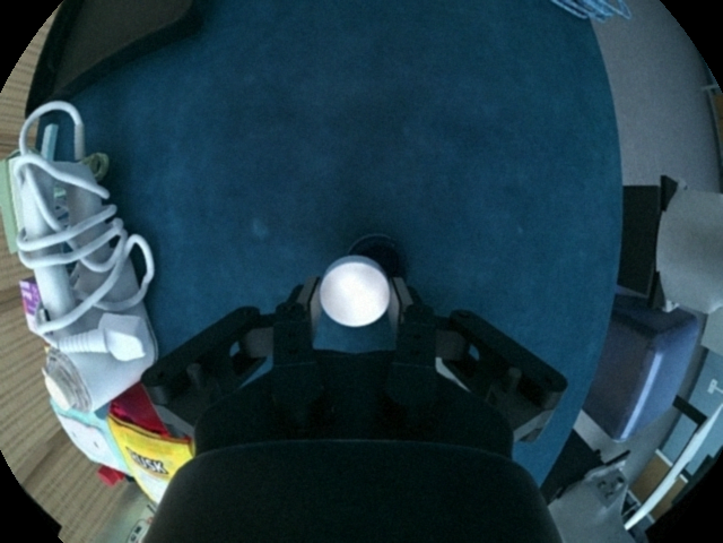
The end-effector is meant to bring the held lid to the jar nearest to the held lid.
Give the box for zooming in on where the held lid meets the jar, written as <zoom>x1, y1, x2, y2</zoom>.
<zoom>270, 200, 460, 390</zoom>
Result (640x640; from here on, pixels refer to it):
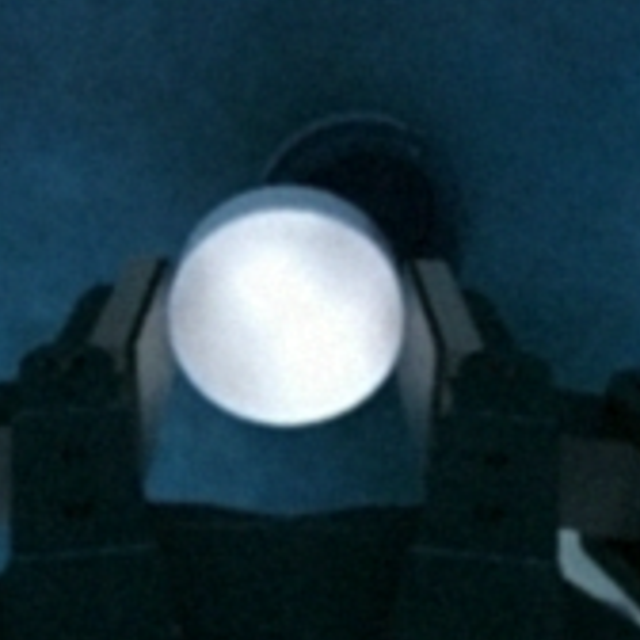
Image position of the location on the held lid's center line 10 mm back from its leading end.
(286, 317)
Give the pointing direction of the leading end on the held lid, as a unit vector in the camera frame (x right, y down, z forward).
[-0.01, -0.33, 0.94]
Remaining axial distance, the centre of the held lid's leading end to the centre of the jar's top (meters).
Hard to tell from nearly end-on: probably 0.000 to 0.015 m. A side view would help.
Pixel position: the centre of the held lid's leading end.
(287, 294)
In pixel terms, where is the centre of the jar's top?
(368, 240)
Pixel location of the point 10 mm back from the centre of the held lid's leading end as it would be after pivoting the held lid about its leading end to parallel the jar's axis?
(287, 310)
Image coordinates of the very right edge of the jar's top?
(467, 240)
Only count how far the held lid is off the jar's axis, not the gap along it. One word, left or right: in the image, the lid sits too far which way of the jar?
left
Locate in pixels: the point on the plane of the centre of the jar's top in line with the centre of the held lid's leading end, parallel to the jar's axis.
(287, 289)
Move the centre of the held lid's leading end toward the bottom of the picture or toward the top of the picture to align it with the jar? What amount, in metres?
0.009 m up
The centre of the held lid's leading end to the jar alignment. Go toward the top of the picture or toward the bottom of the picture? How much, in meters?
0.009 m up
